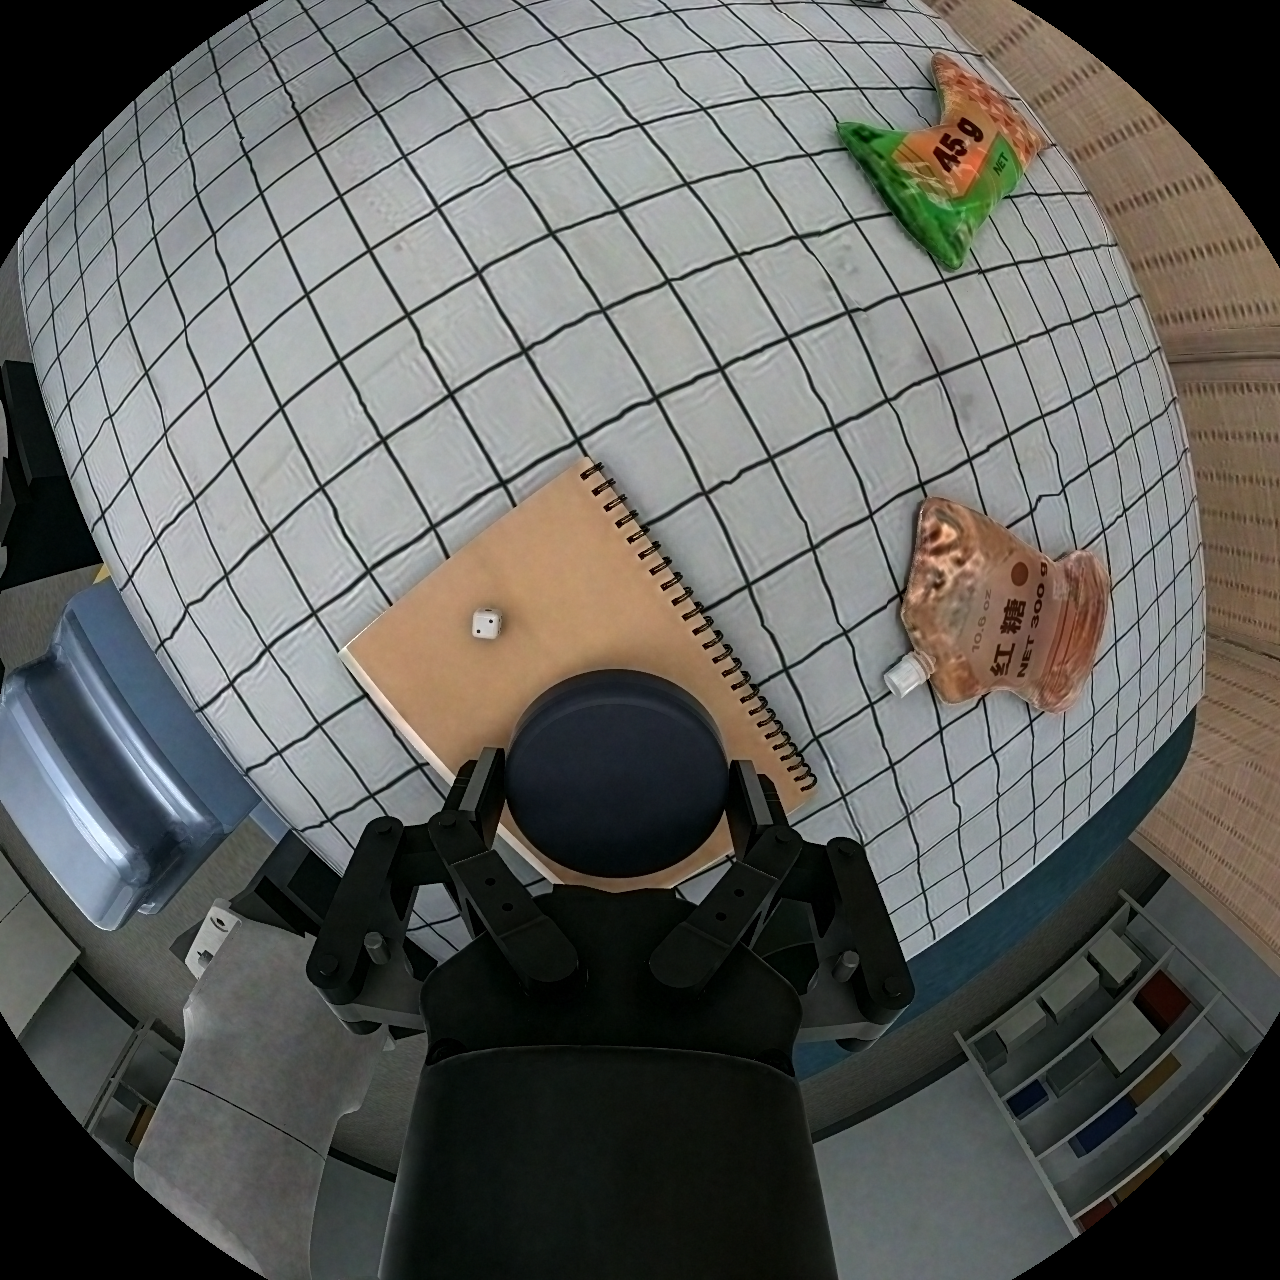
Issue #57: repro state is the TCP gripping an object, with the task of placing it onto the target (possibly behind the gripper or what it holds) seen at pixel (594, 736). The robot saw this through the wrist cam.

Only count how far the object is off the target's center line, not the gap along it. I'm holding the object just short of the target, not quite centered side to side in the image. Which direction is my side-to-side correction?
Leftward.
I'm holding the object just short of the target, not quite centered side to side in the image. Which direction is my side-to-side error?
Rightward.
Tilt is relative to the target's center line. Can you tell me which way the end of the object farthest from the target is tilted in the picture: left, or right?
Left
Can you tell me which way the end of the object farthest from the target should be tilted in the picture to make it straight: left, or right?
Right
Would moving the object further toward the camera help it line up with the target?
No
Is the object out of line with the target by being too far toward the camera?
Yes
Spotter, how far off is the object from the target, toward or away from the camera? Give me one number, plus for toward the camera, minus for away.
+11 mm
